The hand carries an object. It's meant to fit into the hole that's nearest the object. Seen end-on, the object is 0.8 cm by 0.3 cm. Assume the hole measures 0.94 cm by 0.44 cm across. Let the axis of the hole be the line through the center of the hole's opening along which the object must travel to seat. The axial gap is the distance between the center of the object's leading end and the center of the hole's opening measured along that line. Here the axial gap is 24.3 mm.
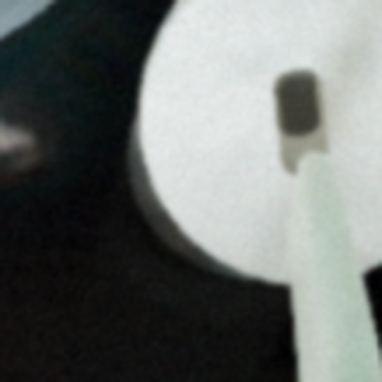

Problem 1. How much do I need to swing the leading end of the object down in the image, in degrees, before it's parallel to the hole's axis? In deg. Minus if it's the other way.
+1

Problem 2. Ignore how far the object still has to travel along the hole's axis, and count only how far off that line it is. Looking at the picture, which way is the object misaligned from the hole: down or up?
Down

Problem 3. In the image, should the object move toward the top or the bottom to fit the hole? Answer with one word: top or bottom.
top

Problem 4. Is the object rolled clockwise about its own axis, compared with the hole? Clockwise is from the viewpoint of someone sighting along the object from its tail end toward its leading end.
yes

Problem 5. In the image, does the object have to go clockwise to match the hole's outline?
No.
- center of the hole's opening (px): (301,123)
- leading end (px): (311,202)
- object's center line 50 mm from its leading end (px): (334,354)
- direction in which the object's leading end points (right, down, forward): [-0.03, -0.35, 0.93]
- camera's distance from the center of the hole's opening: 19.6 cm
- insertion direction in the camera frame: [-0.03, -0.33, 0.94]
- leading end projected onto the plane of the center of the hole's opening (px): (303,161)
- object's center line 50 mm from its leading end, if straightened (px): (334,336)
